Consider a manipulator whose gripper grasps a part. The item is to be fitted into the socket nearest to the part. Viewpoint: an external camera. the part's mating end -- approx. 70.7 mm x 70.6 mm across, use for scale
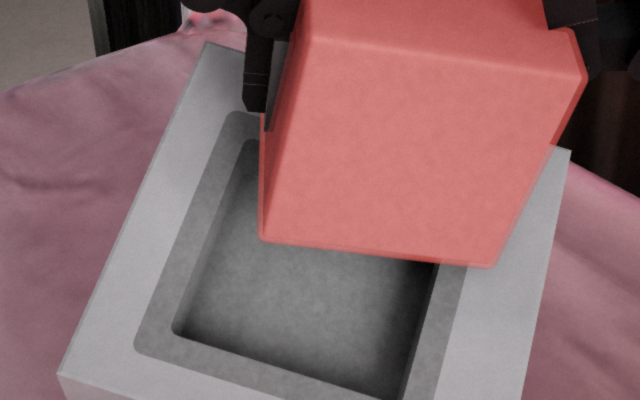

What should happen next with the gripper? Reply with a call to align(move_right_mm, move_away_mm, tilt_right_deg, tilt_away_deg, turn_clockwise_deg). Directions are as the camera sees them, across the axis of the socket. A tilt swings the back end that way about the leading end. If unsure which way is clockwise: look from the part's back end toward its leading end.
align(-8.6, -25.0, -2, -18, 15)
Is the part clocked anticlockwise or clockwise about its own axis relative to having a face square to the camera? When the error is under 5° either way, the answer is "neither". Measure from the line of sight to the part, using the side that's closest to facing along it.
Anticlockwise
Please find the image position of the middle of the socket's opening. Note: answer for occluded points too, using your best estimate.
[319, 263]
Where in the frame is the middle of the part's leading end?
[371, 174]
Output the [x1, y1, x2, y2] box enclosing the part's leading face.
[255, 86, 496, 273]
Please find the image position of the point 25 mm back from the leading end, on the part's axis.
[391, 111]
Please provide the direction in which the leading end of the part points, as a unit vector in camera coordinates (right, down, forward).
[-0.20, 0.70, 0.68]
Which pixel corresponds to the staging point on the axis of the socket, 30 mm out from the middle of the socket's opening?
[329, 219]
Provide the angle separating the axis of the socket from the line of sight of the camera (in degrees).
25
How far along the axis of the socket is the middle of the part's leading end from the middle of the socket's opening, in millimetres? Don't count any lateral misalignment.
18.5 mm
